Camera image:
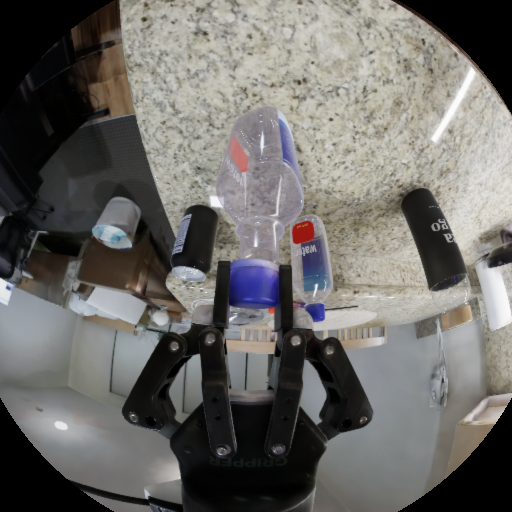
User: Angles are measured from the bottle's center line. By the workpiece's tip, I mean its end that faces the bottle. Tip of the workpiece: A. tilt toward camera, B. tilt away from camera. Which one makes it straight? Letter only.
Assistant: B

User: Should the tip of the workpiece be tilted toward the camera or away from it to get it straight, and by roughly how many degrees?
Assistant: Away from the camera, 6°

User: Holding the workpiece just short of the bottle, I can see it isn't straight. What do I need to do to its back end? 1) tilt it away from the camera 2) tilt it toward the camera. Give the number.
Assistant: 2

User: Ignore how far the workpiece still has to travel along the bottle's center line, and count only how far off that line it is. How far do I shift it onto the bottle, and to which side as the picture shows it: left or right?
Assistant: 2.9 mm to the right

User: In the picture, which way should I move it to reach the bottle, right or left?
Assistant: right

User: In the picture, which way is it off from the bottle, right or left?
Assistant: left
